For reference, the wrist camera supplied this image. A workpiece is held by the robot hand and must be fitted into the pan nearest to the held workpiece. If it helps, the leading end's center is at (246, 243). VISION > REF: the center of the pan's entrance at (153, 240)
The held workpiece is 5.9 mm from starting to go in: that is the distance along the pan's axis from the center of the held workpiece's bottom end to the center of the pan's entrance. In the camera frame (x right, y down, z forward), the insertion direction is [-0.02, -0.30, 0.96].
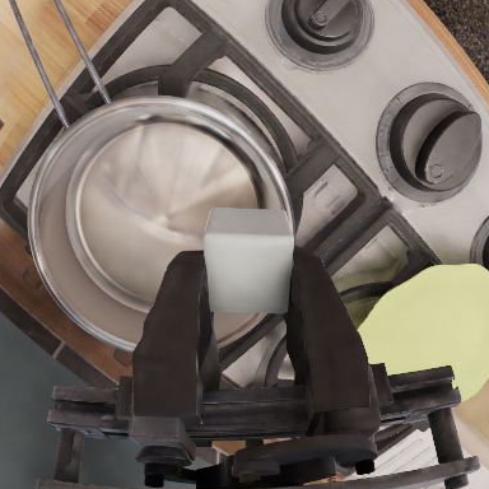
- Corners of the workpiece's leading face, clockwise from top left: (210, 206), (286, 208), (281, 277), (209, 275)
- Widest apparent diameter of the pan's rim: 255 px
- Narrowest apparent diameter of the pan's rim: 238 px
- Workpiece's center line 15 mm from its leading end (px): (248, 261)
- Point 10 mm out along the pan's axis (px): (146, 250)
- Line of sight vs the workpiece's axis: 21°
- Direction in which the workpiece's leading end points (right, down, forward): [-0.02, -0.32, 0.95]
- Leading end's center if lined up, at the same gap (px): (149, 246)
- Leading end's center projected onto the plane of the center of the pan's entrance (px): (246, 237)
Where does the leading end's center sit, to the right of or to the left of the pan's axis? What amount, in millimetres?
30.0 mm right
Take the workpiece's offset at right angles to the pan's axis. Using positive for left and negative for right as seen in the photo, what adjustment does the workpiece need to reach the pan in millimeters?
+30.0 mm
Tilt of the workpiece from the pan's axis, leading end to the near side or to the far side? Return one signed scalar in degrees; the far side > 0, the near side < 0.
-1
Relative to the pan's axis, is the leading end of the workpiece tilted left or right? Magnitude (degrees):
1° left
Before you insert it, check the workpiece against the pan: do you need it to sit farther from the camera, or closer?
Farther
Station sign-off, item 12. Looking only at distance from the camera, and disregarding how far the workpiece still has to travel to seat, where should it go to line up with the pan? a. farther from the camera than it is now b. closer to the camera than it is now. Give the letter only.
a
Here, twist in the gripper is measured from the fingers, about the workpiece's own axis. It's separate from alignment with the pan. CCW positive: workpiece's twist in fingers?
-5°
